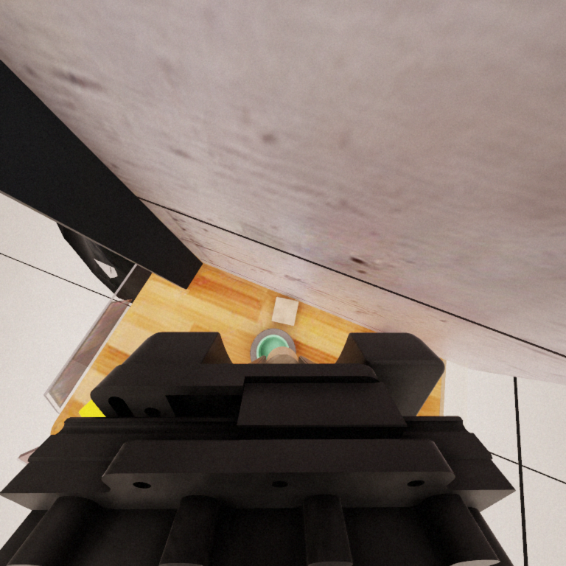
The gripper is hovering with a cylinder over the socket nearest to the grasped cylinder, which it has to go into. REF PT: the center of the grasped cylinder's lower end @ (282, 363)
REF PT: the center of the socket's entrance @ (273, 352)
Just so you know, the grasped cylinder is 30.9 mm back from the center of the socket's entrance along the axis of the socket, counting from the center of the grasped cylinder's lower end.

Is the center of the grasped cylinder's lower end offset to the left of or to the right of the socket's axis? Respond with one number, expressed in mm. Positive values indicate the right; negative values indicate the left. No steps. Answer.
10.8
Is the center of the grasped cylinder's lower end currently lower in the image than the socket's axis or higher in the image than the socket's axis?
Lower
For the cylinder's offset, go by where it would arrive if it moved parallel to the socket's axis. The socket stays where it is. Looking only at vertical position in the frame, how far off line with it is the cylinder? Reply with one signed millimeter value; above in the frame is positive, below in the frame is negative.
-7.8 mm
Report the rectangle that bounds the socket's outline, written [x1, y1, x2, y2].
[258, 336, 287, 368]
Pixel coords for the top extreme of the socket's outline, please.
(273, 336)
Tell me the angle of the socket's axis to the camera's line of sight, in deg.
5°
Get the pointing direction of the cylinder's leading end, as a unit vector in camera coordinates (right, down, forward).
[0.00, 0.16, 0.99]
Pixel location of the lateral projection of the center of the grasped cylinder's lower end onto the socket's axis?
(271, 354)
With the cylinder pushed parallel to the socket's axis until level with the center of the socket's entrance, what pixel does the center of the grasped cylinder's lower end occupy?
(282, 359)
